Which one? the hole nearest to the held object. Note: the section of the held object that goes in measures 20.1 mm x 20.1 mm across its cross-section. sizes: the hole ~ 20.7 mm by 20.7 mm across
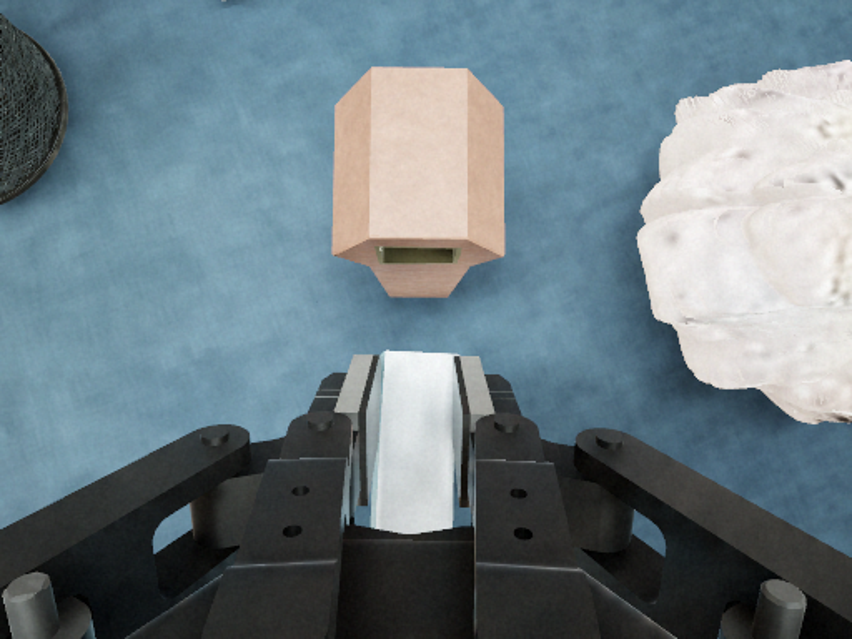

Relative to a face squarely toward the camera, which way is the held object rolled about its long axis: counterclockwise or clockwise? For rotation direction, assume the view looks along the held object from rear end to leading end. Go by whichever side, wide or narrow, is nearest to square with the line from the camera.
clockwise
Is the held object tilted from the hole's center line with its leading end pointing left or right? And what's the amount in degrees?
0 degrees
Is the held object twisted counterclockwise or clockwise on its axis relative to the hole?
clockwise
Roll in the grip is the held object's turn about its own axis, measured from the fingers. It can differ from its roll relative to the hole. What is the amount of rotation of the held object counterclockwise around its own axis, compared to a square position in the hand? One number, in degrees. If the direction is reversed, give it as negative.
-11
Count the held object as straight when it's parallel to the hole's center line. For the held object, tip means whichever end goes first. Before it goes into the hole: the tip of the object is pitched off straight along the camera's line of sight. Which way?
Away from the lens
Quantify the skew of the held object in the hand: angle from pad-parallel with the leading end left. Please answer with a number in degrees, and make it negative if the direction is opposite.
0
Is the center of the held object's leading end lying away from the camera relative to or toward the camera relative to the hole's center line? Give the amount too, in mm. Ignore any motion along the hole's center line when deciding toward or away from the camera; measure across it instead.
toward, 0.2 mm
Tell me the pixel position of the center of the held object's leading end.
(416,355)
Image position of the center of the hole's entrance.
(418,256)
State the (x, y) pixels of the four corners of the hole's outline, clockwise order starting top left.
(378,247), (457,248), (453,263), (383,263)
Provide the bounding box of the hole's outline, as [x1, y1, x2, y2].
[378, 247, 457, 263]
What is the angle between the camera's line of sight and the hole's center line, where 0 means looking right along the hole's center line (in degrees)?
78 degrees
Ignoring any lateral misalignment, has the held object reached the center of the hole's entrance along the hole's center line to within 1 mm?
no
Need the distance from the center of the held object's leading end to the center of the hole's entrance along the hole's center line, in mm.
27.9 mm
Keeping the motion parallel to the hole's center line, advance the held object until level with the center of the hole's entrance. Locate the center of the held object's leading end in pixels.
(417,256)
